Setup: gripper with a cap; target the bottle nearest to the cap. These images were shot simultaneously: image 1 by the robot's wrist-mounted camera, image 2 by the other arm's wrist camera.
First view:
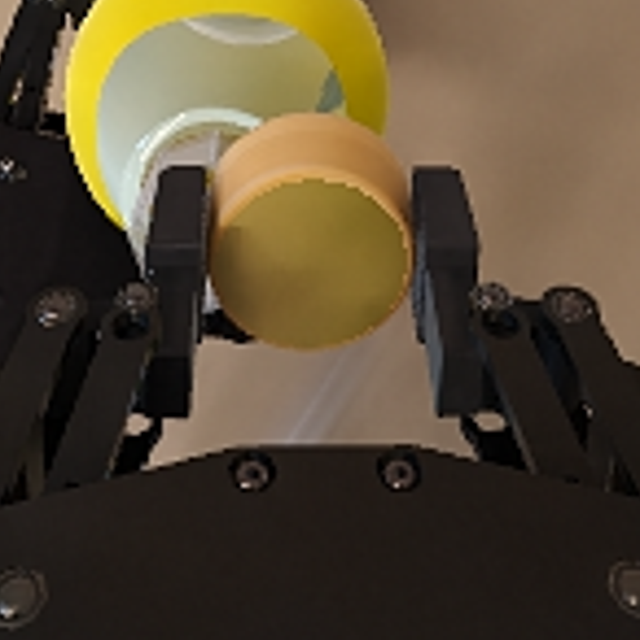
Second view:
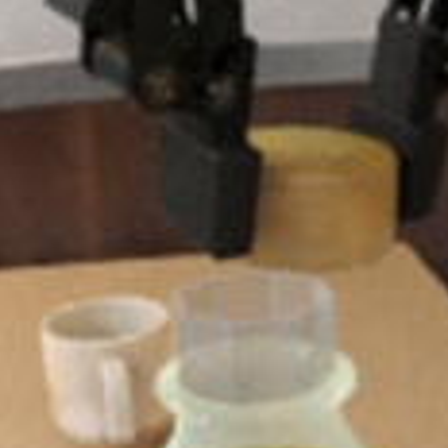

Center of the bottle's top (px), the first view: (209, 237)
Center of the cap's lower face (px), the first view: (308, 201)
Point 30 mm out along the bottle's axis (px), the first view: (195, 344)
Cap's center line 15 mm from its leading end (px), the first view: (311, 259)
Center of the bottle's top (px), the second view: (251, 294)
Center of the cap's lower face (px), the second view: (300, 238)
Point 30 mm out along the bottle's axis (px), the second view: (242, 100)
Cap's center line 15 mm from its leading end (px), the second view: (304, 153)
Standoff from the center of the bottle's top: 4 mm
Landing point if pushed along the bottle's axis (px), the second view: (301, 263)
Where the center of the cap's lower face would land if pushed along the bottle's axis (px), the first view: (308, 189)

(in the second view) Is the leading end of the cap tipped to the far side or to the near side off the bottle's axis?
Far side

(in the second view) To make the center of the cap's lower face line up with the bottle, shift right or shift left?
Left

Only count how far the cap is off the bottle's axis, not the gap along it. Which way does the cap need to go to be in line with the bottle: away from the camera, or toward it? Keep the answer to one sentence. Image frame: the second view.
It needs to go toward the camera.

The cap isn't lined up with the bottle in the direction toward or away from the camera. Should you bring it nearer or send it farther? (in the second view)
Nearer

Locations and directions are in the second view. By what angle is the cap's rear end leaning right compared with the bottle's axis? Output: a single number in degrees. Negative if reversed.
4

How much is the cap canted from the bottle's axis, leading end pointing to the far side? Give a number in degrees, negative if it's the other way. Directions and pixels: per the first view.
-7

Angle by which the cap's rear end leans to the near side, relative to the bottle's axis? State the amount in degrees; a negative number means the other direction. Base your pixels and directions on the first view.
-7
